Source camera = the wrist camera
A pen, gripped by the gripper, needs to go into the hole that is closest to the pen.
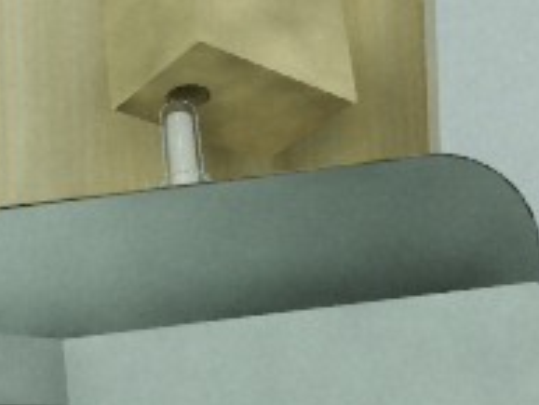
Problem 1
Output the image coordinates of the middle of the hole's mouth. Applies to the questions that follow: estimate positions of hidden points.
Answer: (188, 97)

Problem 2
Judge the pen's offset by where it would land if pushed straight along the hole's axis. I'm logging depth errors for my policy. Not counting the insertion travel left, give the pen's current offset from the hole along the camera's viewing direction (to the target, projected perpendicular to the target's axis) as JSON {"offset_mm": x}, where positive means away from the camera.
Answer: {"offset_mm": 3}

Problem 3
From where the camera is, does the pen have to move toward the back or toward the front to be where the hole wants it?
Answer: front

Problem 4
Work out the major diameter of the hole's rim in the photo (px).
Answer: 45

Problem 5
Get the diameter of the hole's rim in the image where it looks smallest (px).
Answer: 24

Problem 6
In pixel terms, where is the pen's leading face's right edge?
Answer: (195, 107)

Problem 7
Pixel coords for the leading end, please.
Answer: (177, 109)

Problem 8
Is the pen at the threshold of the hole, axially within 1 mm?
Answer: Yes

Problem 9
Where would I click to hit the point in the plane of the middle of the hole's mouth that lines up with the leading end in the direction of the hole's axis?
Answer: (177, 108)

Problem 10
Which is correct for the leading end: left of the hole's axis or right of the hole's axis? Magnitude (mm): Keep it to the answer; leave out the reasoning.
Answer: 2 mm left

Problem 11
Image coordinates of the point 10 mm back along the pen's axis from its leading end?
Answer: (182, 154)

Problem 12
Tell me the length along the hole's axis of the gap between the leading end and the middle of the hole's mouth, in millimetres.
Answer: 0
